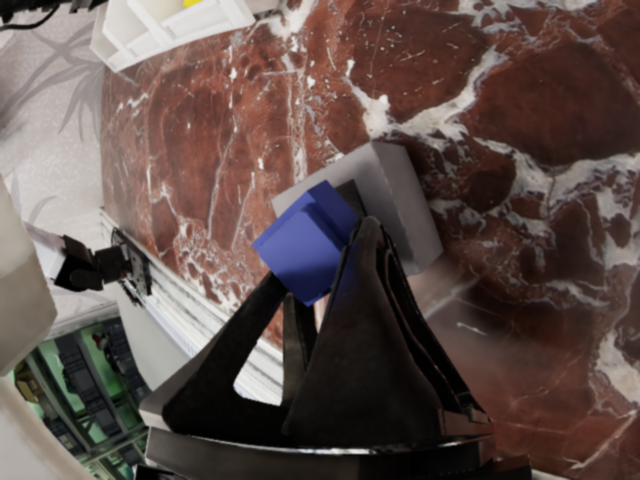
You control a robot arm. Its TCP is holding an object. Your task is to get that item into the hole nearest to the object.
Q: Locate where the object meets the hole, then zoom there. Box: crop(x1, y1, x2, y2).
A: crop(210, 140, 410, 340)
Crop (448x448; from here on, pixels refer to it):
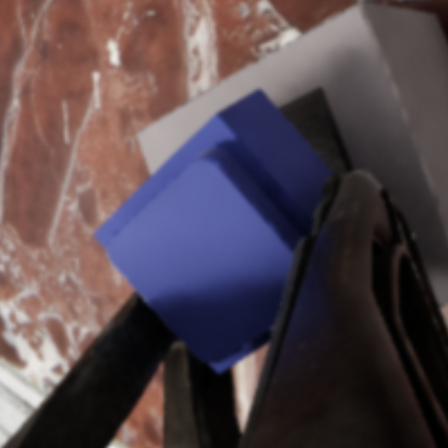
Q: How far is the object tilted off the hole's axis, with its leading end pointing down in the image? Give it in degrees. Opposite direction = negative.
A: -14
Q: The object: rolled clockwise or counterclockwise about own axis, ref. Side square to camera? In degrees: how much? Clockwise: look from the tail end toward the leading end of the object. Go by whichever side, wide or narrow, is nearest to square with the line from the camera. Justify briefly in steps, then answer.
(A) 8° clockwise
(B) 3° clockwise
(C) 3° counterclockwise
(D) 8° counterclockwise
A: Across its leading end, its midline runs from x=198, y=144 to x=315, y=278
Square to the camera, that would run from x=191, y=152 to x=323, y=271
So it's rolled about 8° clockwise
Answer: A
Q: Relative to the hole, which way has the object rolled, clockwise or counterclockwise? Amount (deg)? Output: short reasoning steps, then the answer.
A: Across its leading end, its midline runs from x=198, y=144 to x=315, y=278
Matched to the hole, that would run from x=215, y=132 to x=297, y=287
So it's rolled about 15° counterclockwise
Answer: 15° counterclockwise
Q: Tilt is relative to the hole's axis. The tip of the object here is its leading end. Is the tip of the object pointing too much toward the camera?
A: No
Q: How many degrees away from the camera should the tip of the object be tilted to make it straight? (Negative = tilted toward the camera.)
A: -14°
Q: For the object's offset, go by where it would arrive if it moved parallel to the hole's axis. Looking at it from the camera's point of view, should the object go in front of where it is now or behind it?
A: behind
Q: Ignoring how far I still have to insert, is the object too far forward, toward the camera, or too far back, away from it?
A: It's too far forward.
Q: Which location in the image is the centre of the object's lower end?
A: x=257, y=211
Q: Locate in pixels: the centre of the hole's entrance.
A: x=281, y=209
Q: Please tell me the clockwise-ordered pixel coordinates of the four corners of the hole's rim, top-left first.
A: x=195, y=158, x=318, y=97, x=382, y=270, x=250, y=306
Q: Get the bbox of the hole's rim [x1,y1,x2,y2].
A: [195, 97, 382, 306]
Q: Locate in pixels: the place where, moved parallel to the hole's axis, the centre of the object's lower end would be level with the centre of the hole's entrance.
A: x=291, y=200
